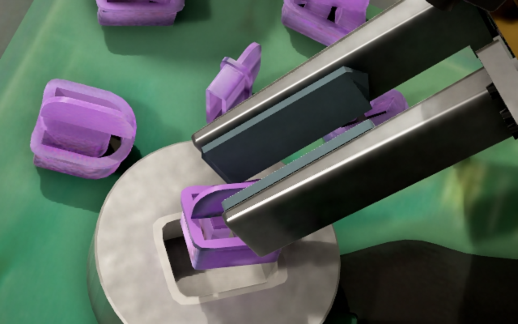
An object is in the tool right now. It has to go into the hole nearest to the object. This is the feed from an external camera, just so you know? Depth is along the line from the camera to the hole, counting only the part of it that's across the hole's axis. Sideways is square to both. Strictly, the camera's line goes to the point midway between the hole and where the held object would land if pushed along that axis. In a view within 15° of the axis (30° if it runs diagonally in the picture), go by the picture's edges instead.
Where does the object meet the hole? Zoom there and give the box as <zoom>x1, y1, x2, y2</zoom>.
<zoom>100, 124, 300, 324</zoom>
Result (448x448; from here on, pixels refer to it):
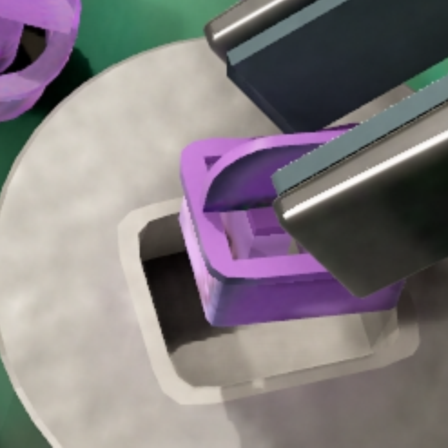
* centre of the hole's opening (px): (268, 282)
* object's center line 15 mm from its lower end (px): (309, 180)
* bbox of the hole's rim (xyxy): [127, 174, 408, 395]
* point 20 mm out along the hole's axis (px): (301, 216)
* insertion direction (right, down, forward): [-0.22, 0.44, 0.87]
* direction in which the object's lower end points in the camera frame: [-0.19, 0.64, 0.74]
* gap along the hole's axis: 8.0 mm
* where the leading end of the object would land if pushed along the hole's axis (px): (274, 282)

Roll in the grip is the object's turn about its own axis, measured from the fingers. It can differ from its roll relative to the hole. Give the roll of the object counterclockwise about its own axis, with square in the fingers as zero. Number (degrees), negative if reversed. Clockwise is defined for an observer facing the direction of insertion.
-4

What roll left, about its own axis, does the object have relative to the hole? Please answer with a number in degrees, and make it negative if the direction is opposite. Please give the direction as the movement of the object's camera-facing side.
+5

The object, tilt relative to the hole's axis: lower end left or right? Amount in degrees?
7 deg right

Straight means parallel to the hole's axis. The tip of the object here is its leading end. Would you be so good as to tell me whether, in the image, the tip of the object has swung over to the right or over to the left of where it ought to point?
It has swung 7° over to the right.

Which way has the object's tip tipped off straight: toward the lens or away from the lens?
Toward the lens, by 12°.

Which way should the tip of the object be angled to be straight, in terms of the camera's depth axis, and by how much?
Away from the camera, 12°

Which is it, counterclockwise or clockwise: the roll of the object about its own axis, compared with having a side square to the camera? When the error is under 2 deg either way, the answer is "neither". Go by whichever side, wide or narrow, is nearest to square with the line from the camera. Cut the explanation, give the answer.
counterclockwise
